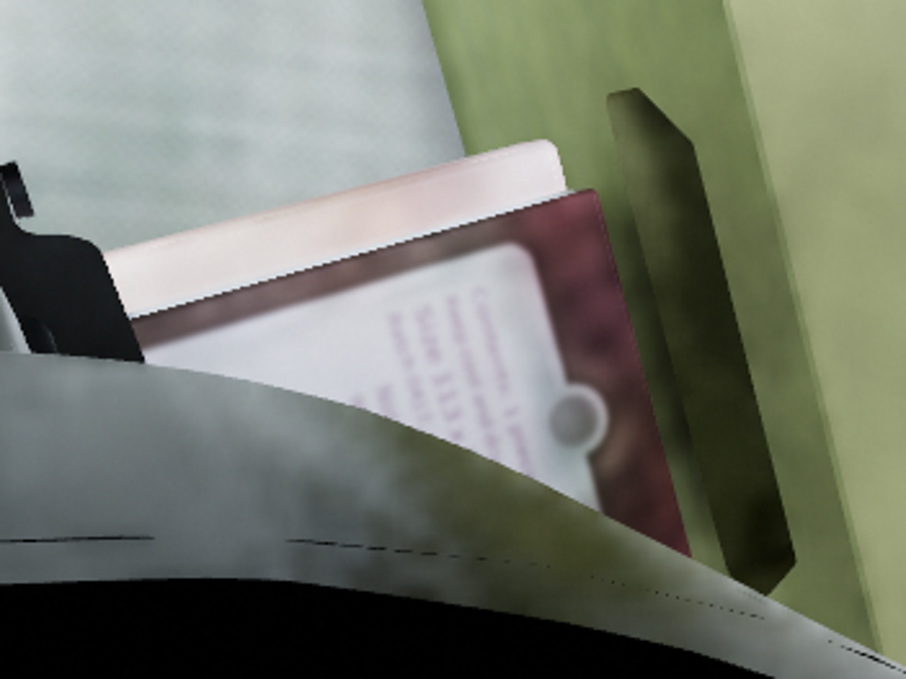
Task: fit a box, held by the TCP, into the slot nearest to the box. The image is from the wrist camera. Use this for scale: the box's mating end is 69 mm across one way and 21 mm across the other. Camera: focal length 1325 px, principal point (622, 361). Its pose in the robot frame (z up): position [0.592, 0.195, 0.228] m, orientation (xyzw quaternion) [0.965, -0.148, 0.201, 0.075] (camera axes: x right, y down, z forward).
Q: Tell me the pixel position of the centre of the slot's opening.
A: (704, 352)
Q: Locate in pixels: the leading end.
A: (618, 382)
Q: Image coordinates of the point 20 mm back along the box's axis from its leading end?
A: (485, 429)
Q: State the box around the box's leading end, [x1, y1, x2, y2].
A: [532, 137, 696, 603]
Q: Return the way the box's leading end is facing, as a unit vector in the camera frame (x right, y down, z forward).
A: [0.87, -0.31, 0.38]
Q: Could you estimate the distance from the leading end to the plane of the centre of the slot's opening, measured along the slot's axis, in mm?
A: 7.7 mm
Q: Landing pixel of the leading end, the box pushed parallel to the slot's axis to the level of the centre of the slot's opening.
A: (666, 364)
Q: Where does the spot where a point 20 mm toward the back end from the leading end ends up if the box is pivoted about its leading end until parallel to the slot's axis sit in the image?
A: (485, 430)
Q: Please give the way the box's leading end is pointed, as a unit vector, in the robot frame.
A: [1.00, -0.01, -0.01]
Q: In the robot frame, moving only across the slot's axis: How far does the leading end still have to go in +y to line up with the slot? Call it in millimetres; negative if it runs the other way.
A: +2.8
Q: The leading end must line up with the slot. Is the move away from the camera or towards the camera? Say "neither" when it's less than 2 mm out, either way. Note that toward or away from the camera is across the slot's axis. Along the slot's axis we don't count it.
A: towards
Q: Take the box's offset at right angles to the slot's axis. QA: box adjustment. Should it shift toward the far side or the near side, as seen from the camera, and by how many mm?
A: Near side, 13.2 mm
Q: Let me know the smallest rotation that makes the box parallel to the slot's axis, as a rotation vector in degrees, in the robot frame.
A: [0, -1, 0]
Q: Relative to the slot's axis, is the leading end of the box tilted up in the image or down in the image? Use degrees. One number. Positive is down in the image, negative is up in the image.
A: 0
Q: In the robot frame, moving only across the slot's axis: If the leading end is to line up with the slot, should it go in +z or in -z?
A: +z
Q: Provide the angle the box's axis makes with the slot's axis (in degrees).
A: 1°
